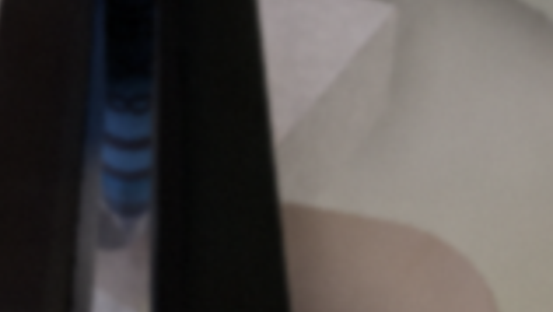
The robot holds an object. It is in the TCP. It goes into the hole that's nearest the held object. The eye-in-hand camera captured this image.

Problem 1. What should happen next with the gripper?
Swing the object's tail end 19 degrees farther from the camera, pivoting on its leading end. Shift the object 2.2 mm left and 0.6 mm farther from the camera. Then push it straight in.
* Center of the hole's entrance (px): (110, 222)
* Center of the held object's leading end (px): (129, 223)
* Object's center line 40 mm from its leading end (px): (131, 24)
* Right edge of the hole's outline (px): (147, 220)
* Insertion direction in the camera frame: [0.07, 0.84, 0.53]
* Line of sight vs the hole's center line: 45 degrees
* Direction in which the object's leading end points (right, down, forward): [0.03, 0.62, 0.78]
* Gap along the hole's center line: 0.2 mm
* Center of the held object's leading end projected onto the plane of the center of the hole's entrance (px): (129, 224)
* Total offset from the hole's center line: 2.3 mm
